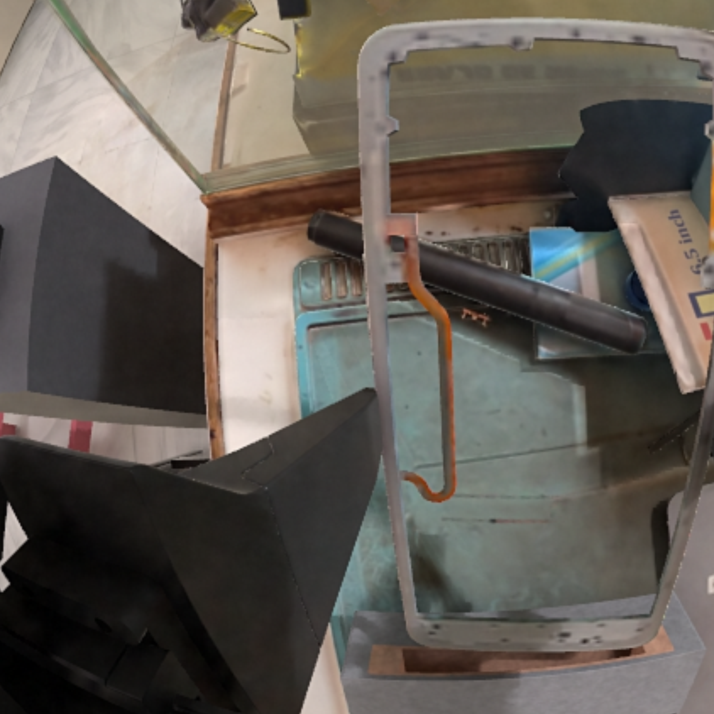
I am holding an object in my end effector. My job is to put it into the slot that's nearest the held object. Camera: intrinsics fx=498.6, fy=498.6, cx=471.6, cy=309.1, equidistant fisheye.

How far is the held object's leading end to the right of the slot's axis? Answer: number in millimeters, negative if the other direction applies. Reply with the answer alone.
2.4

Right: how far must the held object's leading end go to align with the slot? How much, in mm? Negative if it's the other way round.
-2.4

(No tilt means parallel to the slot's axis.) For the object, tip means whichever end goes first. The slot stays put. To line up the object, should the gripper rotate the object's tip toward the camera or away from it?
Rotate the tip 5° toward the camera.

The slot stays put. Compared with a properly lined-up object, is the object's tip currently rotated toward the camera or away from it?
The tip is rotated 5° away from the camera.

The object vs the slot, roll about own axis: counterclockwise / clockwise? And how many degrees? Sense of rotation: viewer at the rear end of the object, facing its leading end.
Clockwise, 7°

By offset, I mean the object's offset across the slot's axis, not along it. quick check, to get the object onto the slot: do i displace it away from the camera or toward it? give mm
away from the camera, 3.3 mm

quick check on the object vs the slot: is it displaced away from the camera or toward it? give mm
toward the camera, 3.3 mm

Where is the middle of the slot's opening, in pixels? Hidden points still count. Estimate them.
(524, 657)

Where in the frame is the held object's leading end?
(533, 645)

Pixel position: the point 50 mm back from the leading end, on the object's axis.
(543, 528)

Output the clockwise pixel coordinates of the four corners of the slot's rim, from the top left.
(401, 648), (637, 631), (646, 653), (399, 672)

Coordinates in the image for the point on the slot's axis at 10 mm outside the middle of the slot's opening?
(525, 638)

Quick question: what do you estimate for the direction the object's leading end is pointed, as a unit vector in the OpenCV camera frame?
[0.02, 0.96, 0.27]

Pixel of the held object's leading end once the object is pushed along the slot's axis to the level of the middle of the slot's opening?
(531, 665)

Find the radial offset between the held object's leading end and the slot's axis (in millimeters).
4.1 mm
